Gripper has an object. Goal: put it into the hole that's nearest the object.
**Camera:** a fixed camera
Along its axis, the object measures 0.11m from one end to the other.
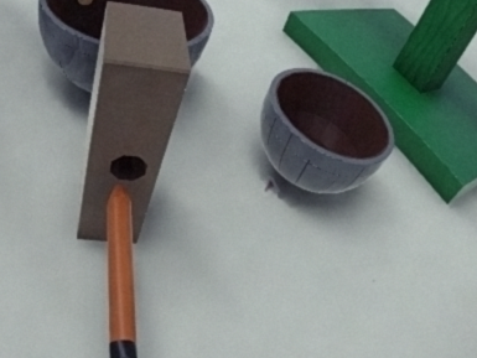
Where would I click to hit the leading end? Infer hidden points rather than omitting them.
[118, 187]

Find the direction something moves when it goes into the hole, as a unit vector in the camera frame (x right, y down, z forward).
[-0.07, -0.76, 0.65]

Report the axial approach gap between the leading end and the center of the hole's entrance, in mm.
3

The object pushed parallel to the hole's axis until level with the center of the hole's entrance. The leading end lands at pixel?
[118, 180]

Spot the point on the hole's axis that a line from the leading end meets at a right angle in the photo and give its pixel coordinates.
[128, 175]

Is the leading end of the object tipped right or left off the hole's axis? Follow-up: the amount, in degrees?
0°

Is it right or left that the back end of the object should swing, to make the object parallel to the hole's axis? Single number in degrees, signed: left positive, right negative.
0

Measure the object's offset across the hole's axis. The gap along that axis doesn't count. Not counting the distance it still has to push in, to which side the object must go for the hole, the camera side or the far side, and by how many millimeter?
To the camera side, 5 mm.

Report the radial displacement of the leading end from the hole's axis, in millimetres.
6
